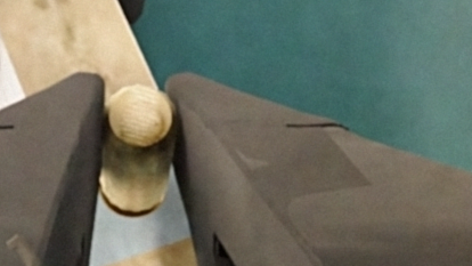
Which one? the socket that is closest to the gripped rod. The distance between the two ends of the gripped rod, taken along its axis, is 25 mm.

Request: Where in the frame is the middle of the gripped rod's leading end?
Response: (134, 181)
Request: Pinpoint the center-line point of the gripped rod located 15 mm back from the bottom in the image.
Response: (137, 144)
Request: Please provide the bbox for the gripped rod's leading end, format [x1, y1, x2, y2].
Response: [100, 149, 168, 214]
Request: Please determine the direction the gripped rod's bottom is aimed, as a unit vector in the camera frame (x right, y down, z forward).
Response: [0.01, 0.38, 0.92]
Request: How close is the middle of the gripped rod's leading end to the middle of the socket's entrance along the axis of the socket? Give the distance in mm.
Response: 5 mm
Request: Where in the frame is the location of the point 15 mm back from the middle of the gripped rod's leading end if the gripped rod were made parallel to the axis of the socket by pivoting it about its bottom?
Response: (137, 118)
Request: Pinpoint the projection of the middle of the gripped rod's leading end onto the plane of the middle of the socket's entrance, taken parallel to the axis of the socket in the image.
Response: (133, 202)
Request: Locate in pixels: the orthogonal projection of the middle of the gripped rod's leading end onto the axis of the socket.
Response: (133, 167)
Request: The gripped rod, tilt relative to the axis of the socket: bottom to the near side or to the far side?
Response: Far side
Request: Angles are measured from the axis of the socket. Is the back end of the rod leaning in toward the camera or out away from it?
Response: toward
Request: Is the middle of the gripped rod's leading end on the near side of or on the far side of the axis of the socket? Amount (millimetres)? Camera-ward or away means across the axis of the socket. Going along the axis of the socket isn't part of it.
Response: 2 mm to the near side
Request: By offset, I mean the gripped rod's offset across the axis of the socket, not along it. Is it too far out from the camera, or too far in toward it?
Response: Too far in toward the camera, 2 mm.
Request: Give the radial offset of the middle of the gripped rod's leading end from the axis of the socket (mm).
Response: 2
